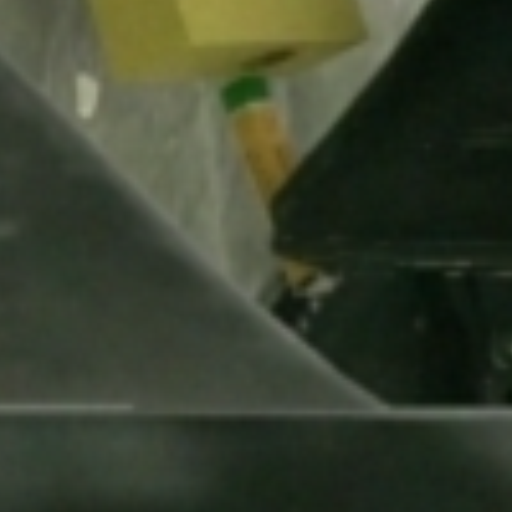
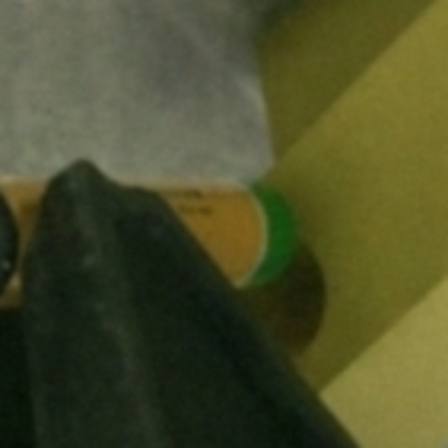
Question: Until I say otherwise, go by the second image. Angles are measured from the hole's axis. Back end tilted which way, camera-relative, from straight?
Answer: Toward the camera.

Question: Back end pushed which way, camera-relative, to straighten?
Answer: Away from the camera.

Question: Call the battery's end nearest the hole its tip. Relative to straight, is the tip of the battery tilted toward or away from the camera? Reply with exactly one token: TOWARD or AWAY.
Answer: AWAY

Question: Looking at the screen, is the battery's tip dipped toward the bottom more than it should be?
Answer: No

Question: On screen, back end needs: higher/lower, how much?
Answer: Higher, 4°

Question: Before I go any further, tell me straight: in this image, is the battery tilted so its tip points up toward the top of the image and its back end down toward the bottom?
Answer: Yes

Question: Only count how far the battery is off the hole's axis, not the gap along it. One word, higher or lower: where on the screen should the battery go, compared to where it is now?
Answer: lower

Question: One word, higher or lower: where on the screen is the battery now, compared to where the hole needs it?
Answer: higher

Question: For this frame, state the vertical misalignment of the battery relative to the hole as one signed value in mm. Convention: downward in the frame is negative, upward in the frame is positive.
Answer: +6.3 mm
